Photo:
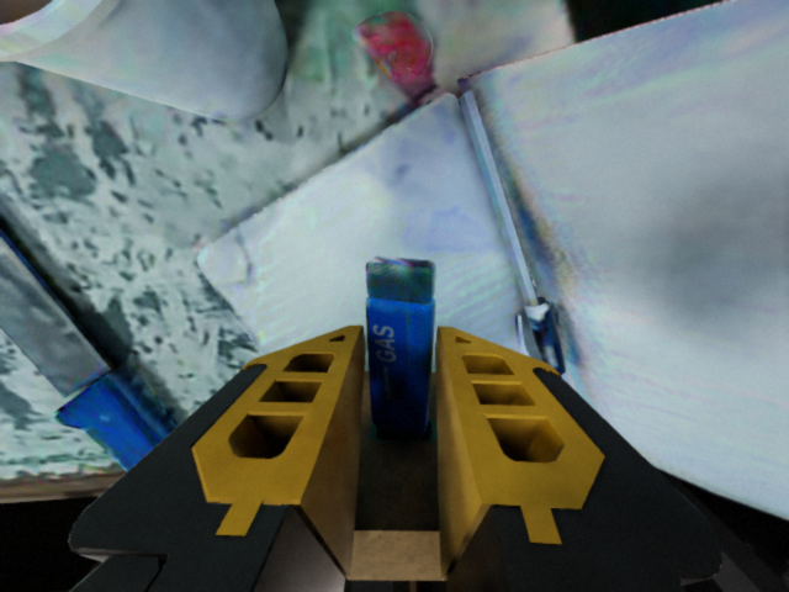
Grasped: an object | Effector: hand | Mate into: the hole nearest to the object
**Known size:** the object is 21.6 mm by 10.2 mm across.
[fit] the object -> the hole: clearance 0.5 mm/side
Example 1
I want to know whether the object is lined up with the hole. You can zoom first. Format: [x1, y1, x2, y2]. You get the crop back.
[250, 210, 500, 460]
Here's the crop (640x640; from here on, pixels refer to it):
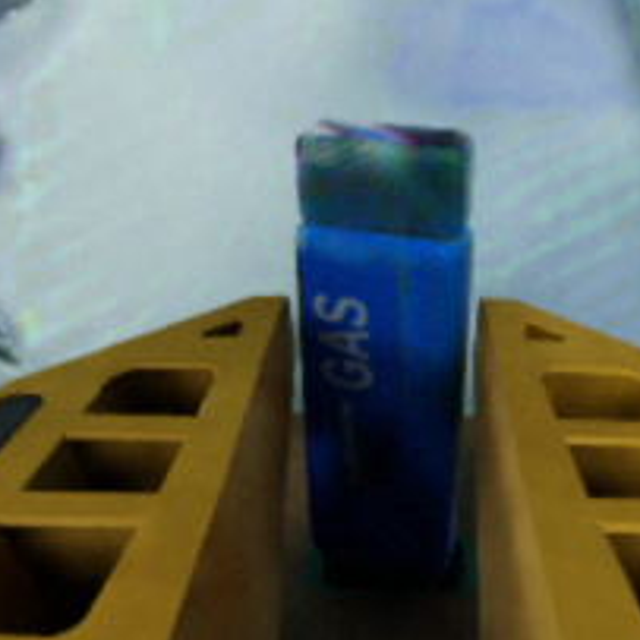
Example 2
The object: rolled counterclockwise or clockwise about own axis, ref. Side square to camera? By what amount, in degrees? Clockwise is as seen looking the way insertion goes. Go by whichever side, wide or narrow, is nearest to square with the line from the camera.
16° clockwise
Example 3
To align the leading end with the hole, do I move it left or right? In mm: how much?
1.7 mm right
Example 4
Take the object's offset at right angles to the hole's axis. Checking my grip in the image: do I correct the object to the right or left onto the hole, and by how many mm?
Right, 1.7 mm
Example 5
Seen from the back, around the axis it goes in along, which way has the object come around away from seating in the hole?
Clockwise
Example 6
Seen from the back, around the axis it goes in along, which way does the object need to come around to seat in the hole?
Counterclockwise
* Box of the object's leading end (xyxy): [307, 510, 454, 592]
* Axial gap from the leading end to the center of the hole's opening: 1.9 mm
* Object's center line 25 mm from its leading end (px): (383, 419)
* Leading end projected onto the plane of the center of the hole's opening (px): (381, 558)
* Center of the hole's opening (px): (392, 560)
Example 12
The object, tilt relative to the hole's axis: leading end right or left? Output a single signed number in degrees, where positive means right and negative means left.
1
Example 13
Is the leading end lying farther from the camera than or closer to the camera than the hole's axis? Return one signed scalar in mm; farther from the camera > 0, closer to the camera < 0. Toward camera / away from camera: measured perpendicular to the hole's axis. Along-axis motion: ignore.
0.2
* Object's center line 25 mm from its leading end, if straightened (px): (386, 409)
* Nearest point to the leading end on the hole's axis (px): (392, 550)
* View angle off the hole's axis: 45°
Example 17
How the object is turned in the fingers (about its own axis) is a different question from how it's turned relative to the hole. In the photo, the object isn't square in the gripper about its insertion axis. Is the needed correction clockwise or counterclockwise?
Counterclockwise
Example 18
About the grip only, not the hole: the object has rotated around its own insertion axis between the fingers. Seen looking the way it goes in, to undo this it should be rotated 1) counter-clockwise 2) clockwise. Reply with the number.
1
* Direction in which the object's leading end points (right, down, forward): [0.00, 0.91, 0.41]
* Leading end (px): (381, 548)
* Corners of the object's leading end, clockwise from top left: (329, 510), (454, 541), (441, 592), (307, 556)
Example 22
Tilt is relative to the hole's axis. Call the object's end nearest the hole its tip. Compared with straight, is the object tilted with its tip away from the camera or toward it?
It's tilted with its tip away from the camera.
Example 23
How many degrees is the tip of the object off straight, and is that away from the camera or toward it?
5°, away from the camera
